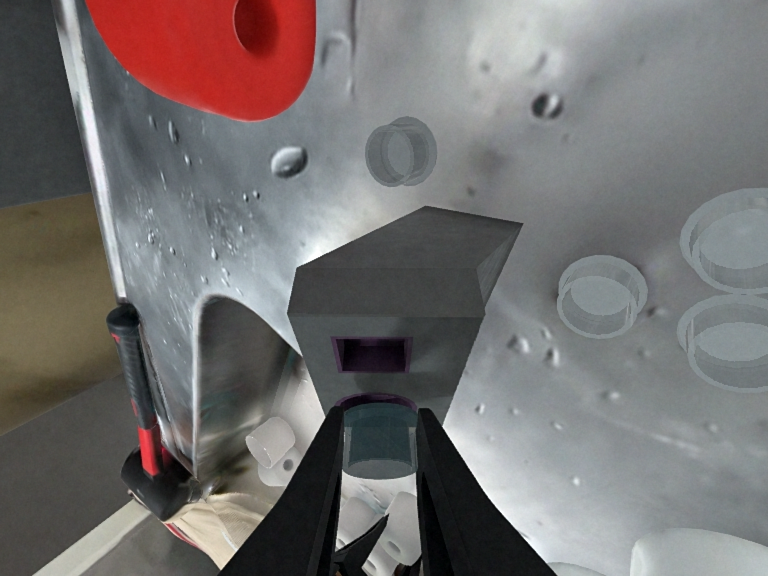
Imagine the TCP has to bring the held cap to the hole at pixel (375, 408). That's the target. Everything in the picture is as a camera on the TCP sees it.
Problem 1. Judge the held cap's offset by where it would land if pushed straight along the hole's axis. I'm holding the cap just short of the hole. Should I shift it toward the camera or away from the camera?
I should shift it away from the camera.

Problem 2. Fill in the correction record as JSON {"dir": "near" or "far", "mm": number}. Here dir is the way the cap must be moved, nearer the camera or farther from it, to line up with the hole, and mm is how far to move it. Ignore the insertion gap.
{"dir": "far", "mm": 15.7}

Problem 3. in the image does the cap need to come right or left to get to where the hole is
left

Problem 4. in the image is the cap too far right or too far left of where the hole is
too far right

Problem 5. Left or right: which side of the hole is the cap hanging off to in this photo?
right

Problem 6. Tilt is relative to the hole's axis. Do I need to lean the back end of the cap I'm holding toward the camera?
No.
